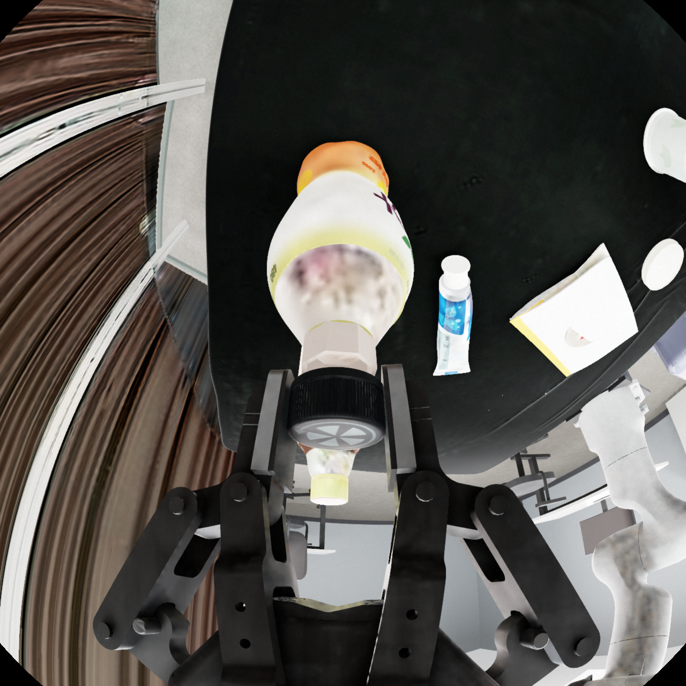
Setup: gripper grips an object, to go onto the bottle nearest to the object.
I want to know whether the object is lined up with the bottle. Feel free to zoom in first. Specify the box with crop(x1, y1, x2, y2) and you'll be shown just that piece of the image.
crop(270, 300, 420, 450)
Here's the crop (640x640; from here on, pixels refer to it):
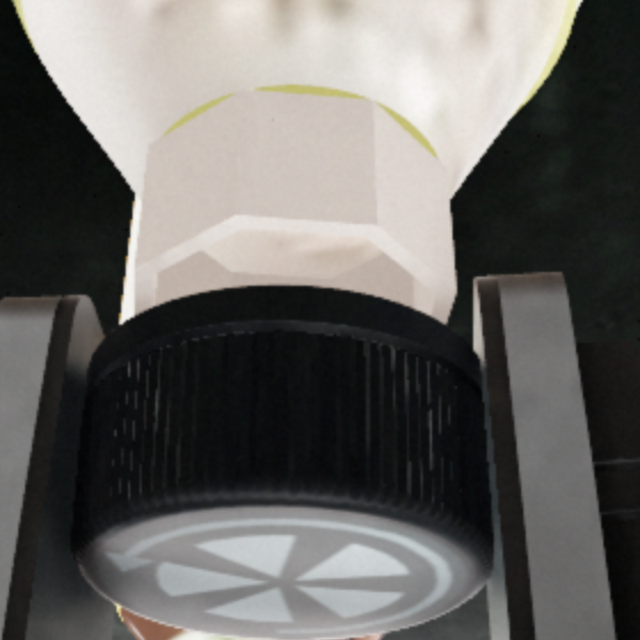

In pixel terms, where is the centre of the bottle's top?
(291, 320)

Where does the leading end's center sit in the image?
(286, 391)

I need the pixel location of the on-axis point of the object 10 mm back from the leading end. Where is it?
(284, 506)

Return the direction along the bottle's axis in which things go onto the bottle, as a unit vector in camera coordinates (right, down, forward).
[0.01, -0.75, 0.66]

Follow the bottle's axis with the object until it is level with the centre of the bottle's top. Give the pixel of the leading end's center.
(287, 364)

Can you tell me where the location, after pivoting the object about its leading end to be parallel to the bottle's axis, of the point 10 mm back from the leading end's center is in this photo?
(283, 502)

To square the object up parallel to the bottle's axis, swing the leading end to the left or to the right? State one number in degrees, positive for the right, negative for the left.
0

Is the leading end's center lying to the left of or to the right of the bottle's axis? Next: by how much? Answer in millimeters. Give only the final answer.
0.2 mm left

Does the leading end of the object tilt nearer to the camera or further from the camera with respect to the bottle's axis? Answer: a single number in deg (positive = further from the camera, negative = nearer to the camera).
-4

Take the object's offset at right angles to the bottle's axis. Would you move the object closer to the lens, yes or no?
Yes

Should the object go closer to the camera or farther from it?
Closer
